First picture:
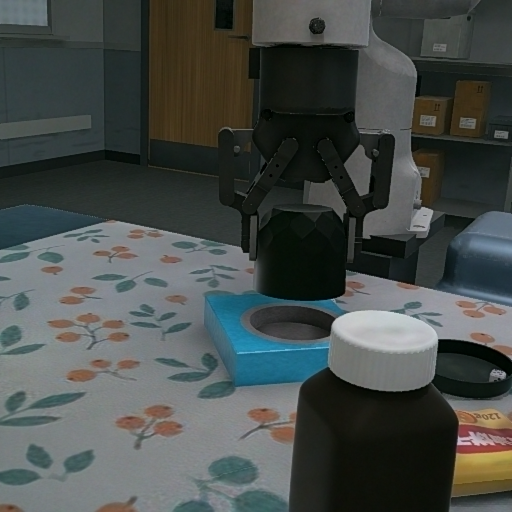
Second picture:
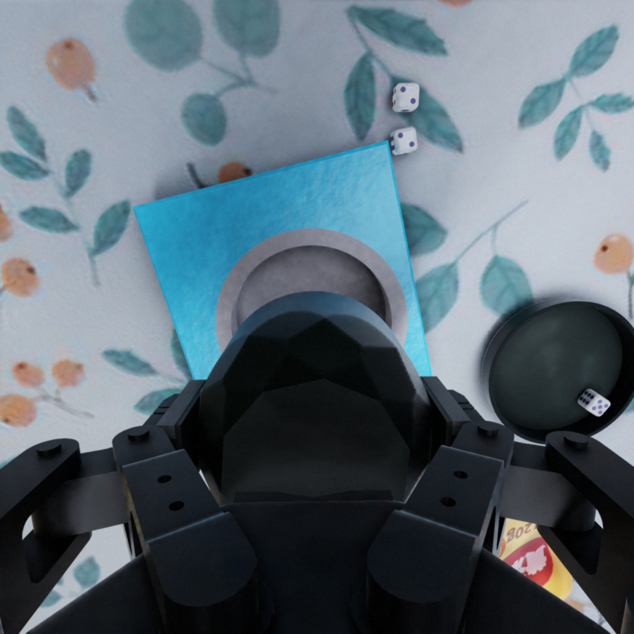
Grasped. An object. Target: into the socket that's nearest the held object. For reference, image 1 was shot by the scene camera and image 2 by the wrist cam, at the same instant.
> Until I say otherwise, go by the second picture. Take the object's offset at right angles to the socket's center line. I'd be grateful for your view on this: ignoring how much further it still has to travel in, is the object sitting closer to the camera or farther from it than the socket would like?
farther
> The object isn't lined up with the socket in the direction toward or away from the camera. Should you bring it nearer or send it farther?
Nearer
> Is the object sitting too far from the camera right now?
Yes
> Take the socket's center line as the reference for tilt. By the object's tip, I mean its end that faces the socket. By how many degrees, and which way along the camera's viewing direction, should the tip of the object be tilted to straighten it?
5° toward the camera
